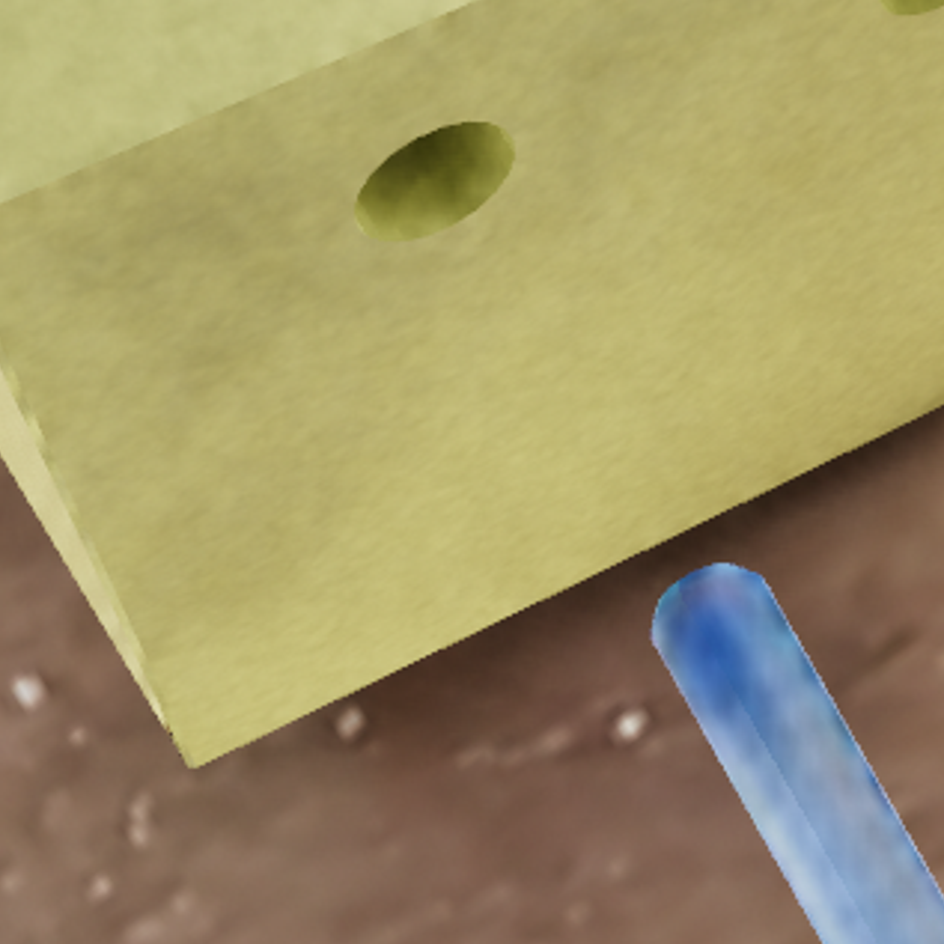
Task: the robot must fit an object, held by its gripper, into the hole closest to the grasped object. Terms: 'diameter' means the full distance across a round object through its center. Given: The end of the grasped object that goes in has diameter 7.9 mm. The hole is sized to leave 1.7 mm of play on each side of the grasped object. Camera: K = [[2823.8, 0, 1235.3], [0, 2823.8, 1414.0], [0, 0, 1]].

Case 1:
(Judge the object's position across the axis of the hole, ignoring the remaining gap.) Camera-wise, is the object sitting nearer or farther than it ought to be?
nearer
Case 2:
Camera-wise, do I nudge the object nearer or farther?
farther
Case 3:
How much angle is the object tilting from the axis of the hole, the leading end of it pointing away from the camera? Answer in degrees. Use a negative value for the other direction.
3
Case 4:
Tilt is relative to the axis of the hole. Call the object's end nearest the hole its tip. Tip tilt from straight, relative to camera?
3° away from the camera.
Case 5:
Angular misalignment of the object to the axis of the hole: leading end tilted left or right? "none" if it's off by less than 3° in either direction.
none
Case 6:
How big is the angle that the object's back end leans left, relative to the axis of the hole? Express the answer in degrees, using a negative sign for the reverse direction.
2
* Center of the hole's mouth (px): [435, 182]
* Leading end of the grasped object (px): [697, 590]
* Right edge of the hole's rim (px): [512, 137]
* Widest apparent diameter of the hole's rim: 177 px
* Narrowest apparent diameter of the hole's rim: 92 px
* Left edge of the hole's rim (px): [358, 228]
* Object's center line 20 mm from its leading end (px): [851, 865]
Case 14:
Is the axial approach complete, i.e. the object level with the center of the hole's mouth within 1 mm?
No
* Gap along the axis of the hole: 32 mm
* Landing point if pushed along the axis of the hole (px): [432, 150]
